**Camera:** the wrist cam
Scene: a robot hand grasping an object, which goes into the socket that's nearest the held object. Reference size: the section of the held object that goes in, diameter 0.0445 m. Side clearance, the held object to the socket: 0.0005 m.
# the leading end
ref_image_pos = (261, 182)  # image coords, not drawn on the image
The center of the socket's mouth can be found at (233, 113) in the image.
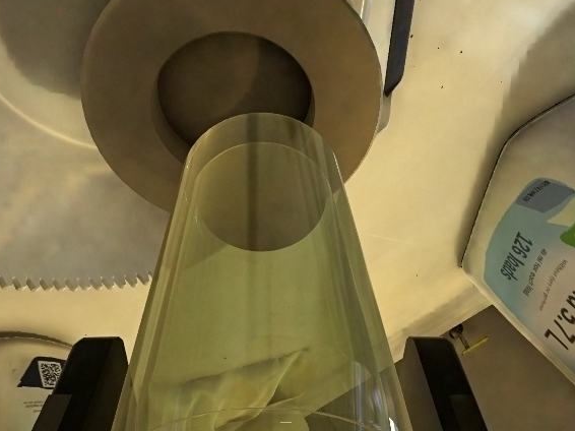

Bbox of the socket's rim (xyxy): [150, 31, 315, 180]
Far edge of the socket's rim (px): (232, 180)
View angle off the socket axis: 27 degrees
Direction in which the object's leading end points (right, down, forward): [-0.01, -0.52, 0.85]
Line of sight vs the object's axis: 31 degrees
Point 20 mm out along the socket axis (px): (229, 149)
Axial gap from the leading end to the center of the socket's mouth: 9.0 mm
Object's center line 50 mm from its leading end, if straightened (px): (262, 324)
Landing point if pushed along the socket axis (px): (261, 165)
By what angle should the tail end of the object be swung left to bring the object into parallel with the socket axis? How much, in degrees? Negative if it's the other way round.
0
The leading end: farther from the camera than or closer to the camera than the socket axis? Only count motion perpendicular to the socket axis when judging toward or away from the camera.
Farther
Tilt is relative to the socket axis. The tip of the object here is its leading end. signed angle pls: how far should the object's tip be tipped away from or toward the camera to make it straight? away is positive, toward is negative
-4°
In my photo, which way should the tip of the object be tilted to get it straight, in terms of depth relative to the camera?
Toward the camera
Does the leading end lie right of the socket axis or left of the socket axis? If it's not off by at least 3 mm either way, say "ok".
Right
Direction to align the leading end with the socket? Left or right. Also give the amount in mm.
Left, 8.6 mm
